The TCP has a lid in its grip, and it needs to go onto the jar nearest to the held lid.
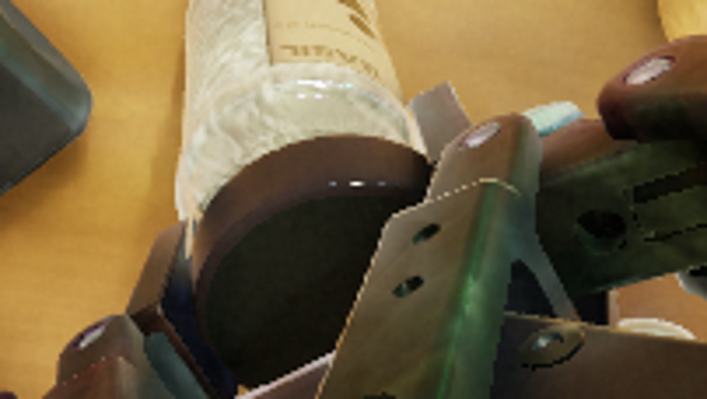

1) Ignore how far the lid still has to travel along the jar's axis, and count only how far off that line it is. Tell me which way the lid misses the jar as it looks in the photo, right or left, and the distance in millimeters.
Right, 3.2 millimeters

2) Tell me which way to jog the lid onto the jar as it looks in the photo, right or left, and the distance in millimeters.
Left, 3.2 millimeters

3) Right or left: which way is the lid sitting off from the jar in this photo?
right
